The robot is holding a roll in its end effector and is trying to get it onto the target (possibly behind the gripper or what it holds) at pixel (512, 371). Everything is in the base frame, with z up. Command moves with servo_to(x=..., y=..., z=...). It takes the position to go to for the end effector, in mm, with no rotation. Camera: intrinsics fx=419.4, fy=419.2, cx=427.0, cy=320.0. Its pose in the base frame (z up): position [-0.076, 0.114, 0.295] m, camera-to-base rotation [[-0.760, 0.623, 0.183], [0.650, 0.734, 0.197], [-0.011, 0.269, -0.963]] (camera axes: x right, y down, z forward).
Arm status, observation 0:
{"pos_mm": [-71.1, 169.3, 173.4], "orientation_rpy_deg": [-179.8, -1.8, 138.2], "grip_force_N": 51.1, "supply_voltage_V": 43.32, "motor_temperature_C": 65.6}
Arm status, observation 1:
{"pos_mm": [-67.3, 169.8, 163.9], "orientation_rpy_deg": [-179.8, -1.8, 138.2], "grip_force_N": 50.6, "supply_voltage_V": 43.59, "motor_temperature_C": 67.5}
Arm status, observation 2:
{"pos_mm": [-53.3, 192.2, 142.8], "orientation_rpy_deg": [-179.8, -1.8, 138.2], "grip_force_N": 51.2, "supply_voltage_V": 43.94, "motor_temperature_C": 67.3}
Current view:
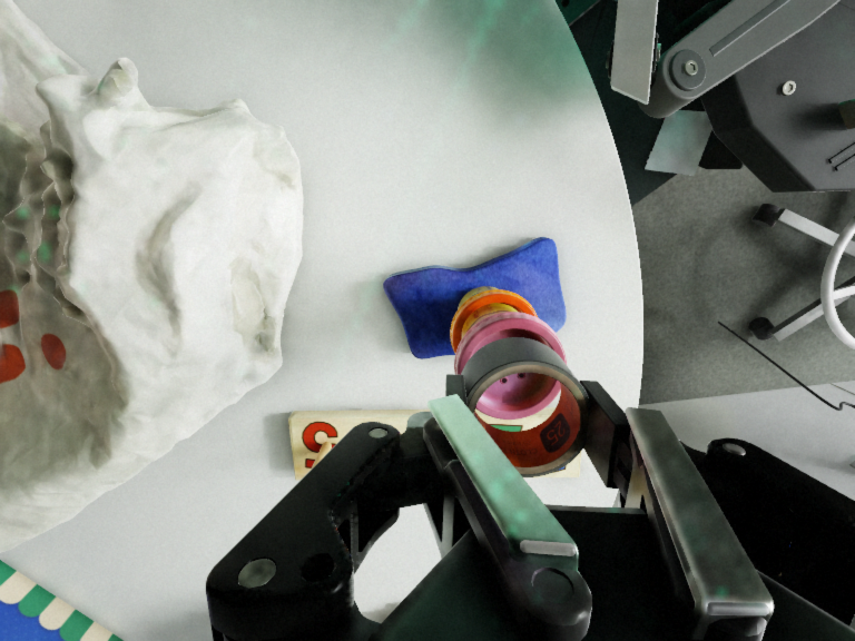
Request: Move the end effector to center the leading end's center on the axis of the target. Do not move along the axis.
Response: servo_to(x=-55.6, y=192.7, z=142.8)
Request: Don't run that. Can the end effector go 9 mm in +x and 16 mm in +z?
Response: servo_to(x=-44.3, y=192.2, z=158.8)
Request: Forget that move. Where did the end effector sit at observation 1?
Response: [-67.3, 169.8, 163.9]
